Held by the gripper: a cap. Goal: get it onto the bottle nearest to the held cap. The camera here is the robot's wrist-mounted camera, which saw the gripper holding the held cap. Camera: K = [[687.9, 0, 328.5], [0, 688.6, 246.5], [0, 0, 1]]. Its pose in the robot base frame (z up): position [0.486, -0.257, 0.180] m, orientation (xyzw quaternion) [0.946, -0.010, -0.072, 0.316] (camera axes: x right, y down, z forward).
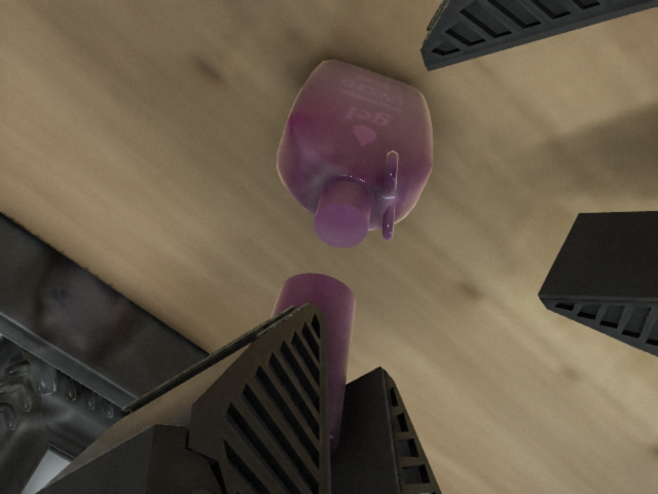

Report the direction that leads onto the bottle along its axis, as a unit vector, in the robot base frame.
[0.00, 0.00, -1.00]
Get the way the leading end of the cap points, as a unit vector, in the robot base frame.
[0.04, 0.15, -0.99]
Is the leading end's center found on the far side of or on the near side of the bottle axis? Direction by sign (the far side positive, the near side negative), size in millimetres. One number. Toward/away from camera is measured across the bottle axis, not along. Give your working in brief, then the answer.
Leading end at [318, 296], bottle at [340, 225]
Gap along the axis ≈ 16.1 mm
Pushed straight on, it lands at [328, 247]
Its miss has a component of 23.6 px to the far side
Scale that way ≈ 3.77 px/mm
Offset = 23.6 / 3.77 = 6.3 mm
Answer: 6.3
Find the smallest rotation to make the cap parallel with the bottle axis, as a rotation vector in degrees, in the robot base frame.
[-9, 3, 0]
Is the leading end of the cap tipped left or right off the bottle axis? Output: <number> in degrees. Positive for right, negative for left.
1
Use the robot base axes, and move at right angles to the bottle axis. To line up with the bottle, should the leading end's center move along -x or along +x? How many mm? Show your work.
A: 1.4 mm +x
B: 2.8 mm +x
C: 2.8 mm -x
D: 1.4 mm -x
Move right ≈ 1.5 mm, along [0.97, -0.22, 0.00]
Move to the far side ≈ -6.3 mm, along [-0.22, -0.97, 0.00]
x: 1.5 × 0.97 + -6.3 × -0.22 = 2.8 mm
Answer: B
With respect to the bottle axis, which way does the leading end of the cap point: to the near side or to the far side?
near side
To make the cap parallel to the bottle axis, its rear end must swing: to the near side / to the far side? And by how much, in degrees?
near side, 9°
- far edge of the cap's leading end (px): [313, 319]
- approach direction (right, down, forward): [0.13, -0.60, 0.79]
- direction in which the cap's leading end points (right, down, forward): [0.16, -0.71, 0.68]
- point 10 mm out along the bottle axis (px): [334, 254]
